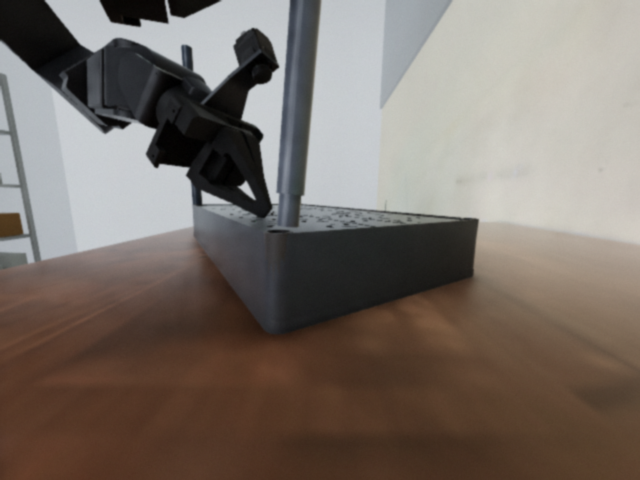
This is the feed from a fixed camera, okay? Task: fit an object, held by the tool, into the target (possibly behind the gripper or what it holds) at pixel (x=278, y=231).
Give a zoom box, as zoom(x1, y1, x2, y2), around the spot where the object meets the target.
zoom(230, 140, 340, 250)
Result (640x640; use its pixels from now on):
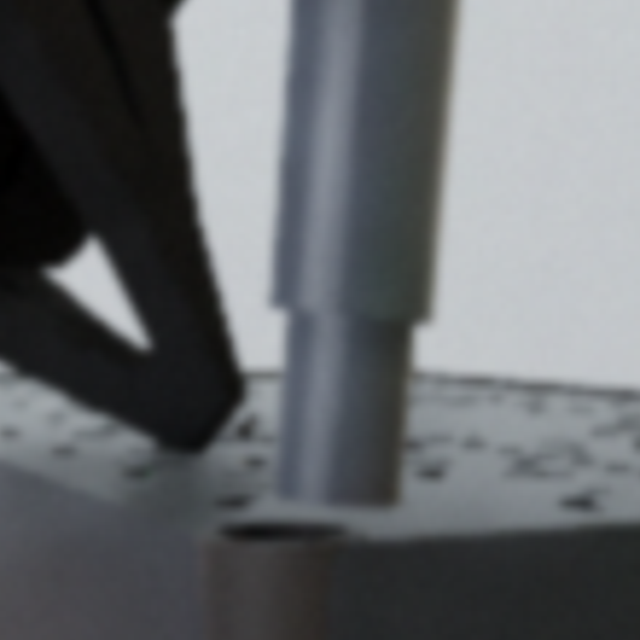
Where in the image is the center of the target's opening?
(283, 531)
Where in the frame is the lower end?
(336, 499)
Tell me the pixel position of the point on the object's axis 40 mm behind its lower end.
(370, 83)
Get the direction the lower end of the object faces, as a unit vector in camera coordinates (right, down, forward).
[-0.10, 0.98, 0.15]
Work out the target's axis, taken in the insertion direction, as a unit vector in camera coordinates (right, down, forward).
[-0.02, 0.98, 0.18]
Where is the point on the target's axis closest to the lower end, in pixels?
(282, 501)
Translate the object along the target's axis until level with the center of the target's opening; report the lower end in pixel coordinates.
(337, 529)
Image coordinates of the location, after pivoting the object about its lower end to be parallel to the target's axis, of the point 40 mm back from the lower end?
(334, 79)
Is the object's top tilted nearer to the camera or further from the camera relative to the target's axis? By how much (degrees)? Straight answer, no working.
Further, 1°
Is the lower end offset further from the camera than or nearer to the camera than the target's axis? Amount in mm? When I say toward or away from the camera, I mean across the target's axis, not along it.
Hard to tell from this view: probably between 12 mm nearer and 4 mm further. I'd look again from closer, or from another side.
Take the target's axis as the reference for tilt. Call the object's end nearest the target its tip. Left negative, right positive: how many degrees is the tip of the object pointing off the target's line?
-5°
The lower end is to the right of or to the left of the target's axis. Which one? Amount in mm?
Right, 5 mm
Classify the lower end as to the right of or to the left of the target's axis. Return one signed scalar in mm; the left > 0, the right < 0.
-5
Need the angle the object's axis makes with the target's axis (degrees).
5°
